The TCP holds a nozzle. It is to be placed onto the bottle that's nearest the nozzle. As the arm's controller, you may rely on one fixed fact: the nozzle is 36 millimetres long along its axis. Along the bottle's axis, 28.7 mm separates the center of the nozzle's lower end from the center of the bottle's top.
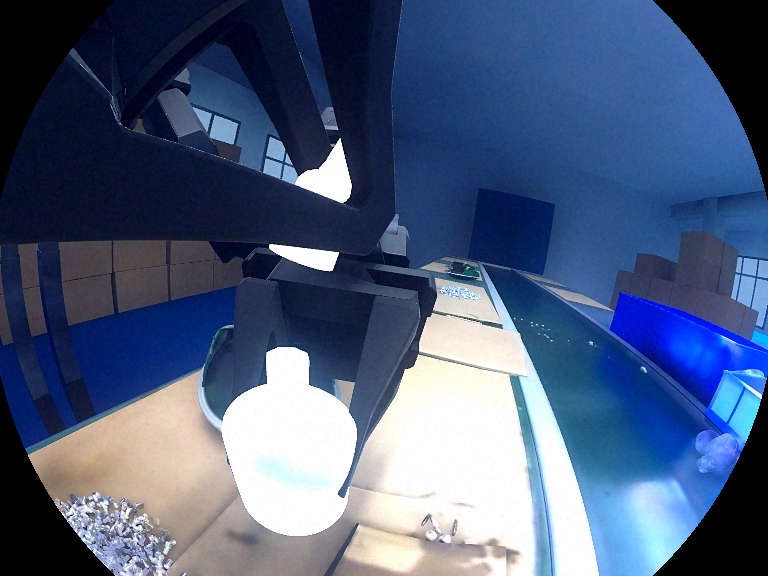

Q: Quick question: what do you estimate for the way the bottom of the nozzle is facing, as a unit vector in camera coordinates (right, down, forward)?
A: [-0.38, 0.91, 0.14]

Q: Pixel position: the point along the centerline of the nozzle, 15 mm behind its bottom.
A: [323, 201]

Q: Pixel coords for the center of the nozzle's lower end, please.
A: [300, 258]

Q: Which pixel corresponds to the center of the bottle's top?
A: [287, 356]

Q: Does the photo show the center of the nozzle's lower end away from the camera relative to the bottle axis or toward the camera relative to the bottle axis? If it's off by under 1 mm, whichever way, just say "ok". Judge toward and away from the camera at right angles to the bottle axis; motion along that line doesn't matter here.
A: Toward

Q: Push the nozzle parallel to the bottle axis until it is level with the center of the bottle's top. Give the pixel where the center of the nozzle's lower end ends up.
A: [294, 361]

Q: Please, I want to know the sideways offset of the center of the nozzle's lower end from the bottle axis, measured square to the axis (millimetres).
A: 3
